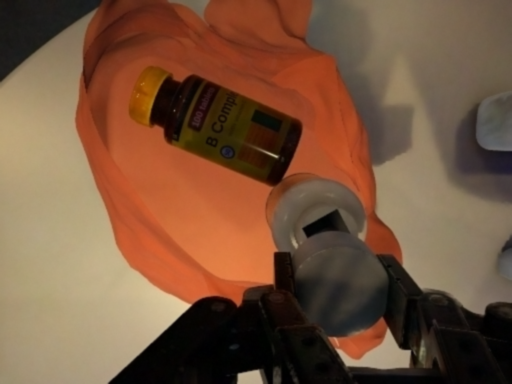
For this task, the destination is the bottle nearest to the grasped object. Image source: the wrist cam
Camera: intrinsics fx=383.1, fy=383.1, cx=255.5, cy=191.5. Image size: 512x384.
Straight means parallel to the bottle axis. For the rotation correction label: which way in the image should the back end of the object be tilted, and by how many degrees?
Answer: Right, 4°

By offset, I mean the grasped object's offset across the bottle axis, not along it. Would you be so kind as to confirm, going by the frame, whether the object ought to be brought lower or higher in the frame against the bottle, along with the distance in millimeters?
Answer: Higher, 8.6 mm

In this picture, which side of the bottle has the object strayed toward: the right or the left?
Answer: It has strayed toward the left.

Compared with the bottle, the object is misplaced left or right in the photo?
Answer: Left

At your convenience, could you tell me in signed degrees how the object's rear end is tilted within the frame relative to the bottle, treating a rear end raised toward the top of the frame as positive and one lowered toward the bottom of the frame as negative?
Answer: -9°

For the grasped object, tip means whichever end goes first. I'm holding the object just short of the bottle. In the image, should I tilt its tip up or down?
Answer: Down
